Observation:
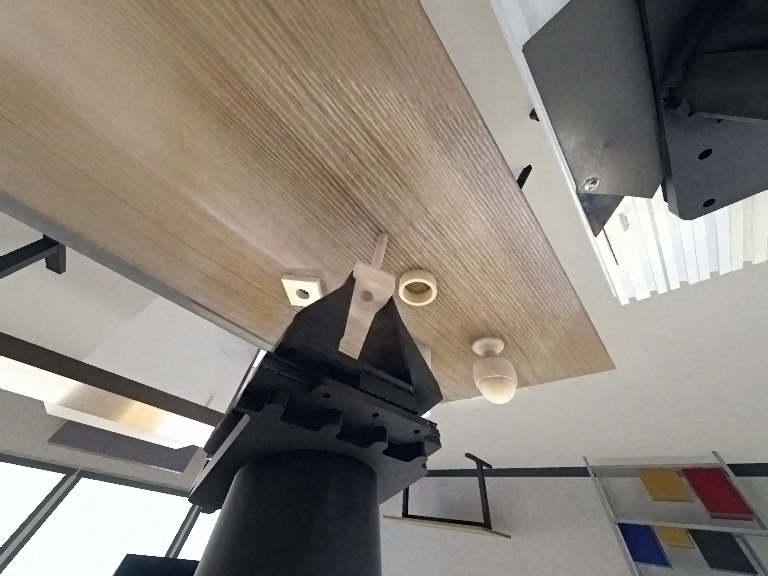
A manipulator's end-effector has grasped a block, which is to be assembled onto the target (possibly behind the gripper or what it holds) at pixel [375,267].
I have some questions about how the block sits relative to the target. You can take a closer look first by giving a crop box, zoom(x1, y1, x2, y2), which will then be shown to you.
zoom(310, 230, 410, 330)
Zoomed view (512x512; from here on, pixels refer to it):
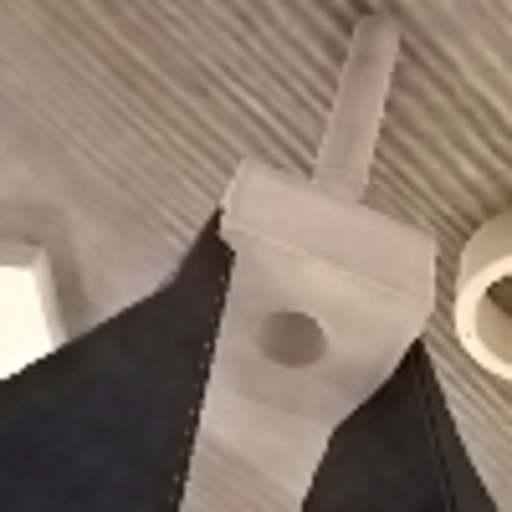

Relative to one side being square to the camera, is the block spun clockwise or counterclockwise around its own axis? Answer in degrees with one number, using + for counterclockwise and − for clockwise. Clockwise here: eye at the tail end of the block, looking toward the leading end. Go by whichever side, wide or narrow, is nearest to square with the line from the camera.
-14.2

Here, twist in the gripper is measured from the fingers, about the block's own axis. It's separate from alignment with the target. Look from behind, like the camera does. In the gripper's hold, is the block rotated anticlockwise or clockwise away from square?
It's rotated anticlockwise by 12.2 degrees.

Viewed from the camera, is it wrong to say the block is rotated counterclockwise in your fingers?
No

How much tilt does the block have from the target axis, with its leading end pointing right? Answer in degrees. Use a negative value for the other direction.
-2.3

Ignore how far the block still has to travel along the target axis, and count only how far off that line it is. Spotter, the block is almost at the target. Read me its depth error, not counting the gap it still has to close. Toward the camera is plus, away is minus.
+3 mm

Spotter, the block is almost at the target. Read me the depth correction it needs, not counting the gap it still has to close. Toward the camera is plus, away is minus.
-3 mm

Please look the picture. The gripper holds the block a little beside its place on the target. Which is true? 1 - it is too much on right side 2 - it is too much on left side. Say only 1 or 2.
2
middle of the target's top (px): (335, 193)
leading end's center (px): (305, 267)
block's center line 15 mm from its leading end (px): (292, 336)
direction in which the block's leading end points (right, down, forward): [0.08, -0.64, 0.76]
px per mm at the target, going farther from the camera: 4.9
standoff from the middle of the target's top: 22 mm
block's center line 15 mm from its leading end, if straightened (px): (286, 339)
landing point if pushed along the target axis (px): (329, 177)
